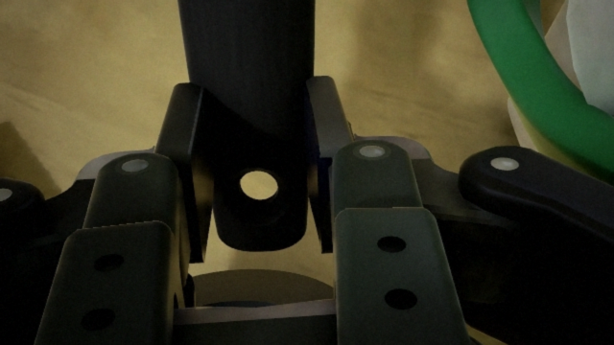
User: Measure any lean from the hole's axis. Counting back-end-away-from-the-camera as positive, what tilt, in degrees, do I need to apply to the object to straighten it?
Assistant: 5.4 degrees
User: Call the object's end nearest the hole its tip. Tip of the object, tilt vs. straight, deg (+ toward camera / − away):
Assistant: -5.4°
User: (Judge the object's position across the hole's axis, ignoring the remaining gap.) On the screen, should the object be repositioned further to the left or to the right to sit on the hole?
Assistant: It should be repositioned further to the left.
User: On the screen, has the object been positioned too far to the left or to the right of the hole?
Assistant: It has been positioned too far to the right.
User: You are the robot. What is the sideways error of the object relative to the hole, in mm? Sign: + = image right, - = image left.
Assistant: +8.0 mm
